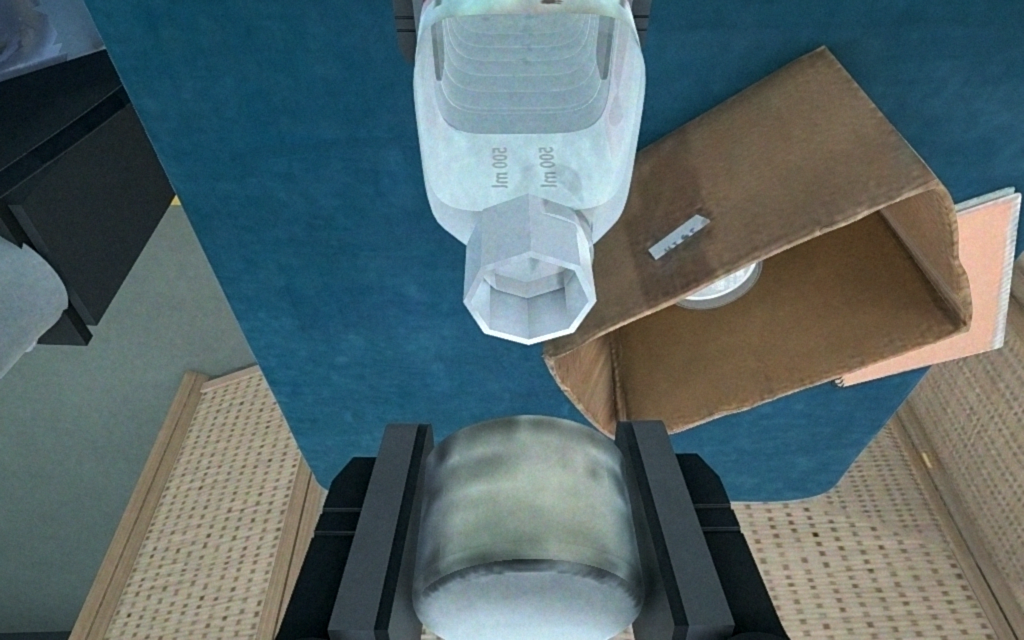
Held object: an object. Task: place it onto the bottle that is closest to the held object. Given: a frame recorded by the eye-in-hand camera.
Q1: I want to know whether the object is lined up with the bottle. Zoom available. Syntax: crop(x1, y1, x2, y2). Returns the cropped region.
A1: crop(170, 10, 800, 640)
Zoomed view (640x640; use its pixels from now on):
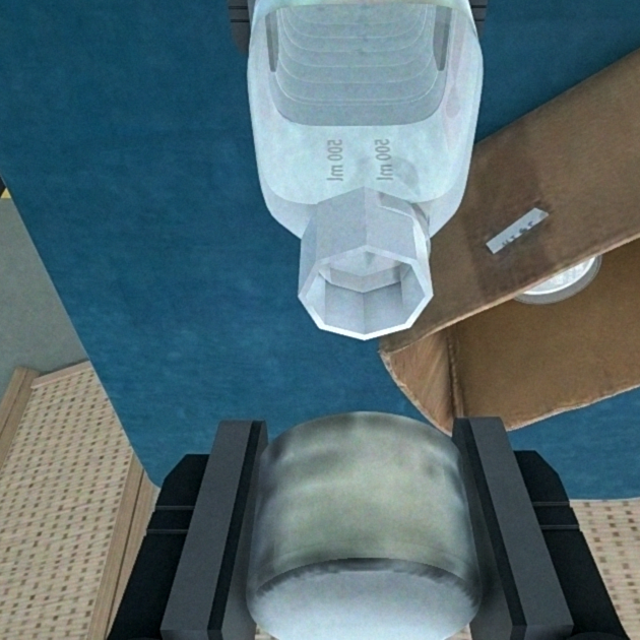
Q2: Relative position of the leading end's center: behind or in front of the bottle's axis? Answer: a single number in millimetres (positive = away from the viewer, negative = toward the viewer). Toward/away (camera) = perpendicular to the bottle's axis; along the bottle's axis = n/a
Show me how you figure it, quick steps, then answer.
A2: Leading end at (360, 475), bottle at (365, 296)
Gap along the axis ≈ 37.8 mm
Pushed straight on, it lands at (355, 301)
Its miss has a component of 5.3 px away from the viewer
Scale that way ≈ 3.54 px/mm
Offset = 5.3 / 3.54 = 1.5 mm
Final answer: +1.5
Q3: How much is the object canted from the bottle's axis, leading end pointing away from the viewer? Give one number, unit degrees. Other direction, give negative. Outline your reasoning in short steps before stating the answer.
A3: Leading end at (360, 475)
20 mm back along its center line: (364, 605)
If it were straight, that would be at (364, 610)
The difference has a component of 4.1 px toward the viewer
At about 2.48 px/mm, that's 4.1 / 2.48 = 1.7 mm
Its tail end leans asin(1.7 / 20) = 5° that way, so its leading end points away from the viewer
Final answer: +5
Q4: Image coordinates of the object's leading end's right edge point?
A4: (463, 472)
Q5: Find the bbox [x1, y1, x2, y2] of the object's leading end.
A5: [257, 410, 463, 527]
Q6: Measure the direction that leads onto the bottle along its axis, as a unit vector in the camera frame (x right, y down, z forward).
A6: [-0.01, -0.73, 0.68]
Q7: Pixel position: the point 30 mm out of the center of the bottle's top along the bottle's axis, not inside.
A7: (371, 427)
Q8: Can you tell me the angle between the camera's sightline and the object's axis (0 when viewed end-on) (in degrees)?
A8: 57°
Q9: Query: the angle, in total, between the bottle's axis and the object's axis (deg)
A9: 5°
